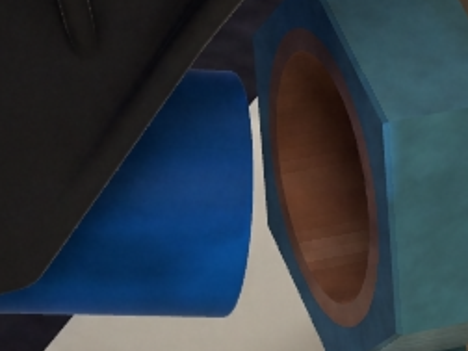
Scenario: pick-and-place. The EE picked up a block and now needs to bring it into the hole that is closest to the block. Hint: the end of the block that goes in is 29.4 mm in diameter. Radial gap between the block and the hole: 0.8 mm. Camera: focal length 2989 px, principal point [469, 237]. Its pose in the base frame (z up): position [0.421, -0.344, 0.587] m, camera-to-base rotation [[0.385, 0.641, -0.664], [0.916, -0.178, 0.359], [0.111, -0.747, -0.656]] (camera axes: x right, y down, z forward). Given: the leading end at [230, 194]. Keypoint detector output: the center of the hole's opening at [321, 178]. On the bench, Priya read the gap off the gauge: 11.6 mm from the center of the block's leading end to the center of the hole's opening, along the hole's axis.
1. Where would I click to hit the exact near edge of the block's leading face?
[254, 187]

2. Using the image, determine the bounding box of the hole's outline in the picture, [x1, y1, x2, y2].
[276, 51, 369, 303]

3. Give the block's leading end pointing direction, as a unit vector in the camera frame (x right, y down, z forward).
[0.97, 0.03, 0.26]

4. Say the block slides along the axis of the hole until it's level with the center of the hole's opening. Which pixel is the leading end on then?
[321, 177]

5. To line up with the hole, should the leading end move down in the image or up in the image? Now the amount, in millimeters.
0.0 mm

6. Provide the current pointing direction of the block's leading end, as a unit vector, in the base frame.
[0.22, 0.97, -0.08]

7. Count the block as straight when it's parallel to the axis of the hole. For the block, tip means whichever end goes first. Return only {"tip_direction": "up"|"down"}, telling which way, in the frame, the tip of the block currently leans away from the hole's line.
{"tip_direction": "down"}

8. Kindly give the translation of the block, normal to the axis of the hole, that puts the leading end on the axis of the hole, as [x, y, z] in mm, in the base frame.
[0.0, 0.0, 0.0]

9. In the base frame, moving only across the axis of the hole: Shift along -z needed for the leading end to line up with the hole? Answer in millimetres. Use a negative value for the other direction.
0.0

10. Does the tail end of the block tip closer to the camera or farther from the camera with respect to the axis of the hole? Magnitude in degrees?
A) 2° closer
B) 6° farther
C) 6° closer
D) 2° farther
B

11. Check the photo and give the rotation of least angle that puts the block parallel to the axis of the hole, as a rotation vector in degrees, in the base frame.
[5, 0, 12]
